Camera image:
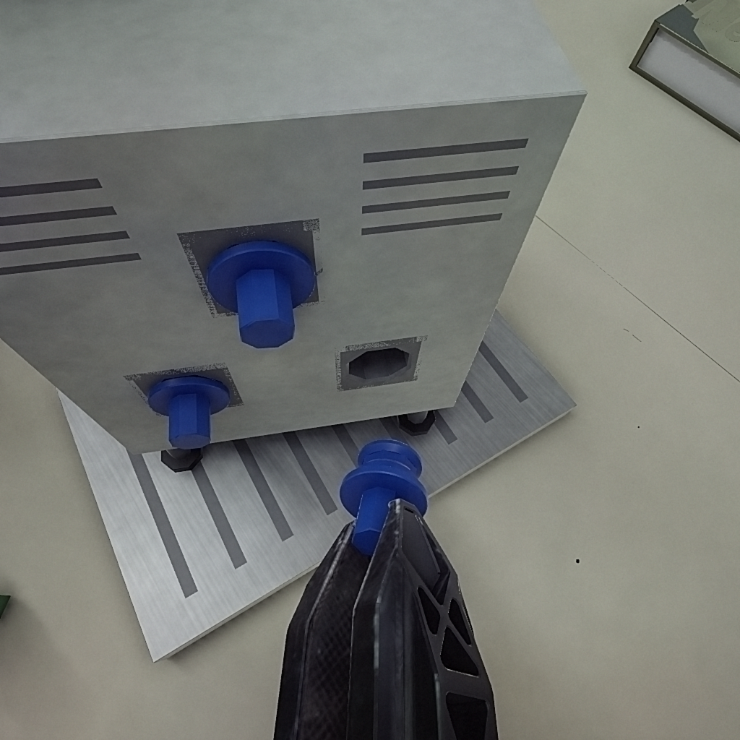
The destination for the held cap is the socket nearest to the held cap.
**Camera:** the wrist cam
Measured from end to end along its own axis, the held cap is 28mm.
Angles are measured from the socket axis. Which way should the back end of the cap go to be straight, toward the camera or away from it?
Away from the camera, by 27°.
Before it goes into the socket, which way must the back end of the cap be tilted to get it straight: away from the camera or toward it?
The back end must be tilted 27° away from the camera.
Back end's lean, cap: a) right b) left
b
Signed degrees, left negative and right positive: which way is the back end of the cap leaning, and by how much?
-16°
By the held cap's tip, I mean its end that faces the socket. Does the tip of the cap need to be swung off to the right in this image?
No.
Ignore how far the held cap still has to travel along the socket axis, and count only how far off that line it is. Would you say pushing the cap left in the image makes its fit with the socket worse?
Yes
